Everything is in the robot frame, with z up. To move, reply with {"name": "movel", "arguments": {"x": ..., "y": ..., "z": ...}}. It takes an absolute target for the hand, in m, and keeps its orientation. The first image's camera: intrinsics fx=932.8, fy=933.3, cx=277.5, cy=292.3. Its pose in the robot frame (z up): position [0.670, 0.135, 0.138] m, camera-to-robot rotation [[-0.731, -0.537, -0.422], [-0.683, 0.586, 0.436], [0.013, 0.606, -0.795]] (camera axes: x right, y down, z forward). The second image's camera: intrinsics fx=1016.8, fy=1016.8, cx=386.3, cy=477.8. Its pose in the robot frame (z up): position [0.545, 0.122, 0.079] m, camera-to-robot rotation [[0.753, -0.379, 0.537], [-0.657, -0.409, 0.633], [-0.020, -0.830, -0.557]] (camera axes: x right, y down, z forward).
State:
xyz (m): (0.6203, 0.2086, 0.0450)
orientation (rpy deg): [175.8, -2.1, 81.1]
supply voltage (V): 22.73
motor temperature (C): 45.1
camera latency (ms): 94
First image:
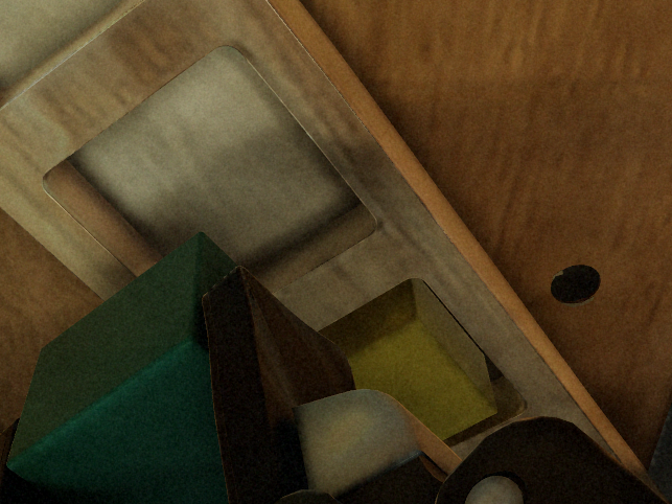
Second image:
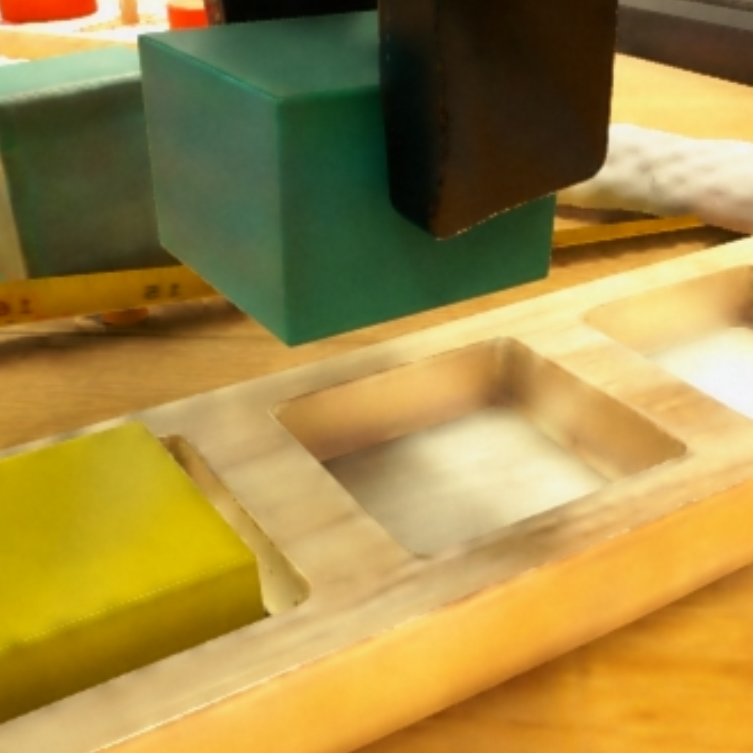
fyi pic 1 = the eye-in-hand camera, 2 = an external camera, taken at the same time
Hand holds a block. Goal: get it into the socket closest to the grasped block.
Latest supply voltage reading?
22.73 V
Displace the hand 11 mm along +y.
{"name": "movel", "arguments": {"x": 0.6203, "y": 0.2196, "z": 0.0450}}
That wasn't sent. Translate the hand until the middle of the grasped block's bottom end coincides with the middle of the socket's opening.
{"name": "movel", "arguments": {"x": 0.6289, "y": 0.1967, "z": 0.0244}}
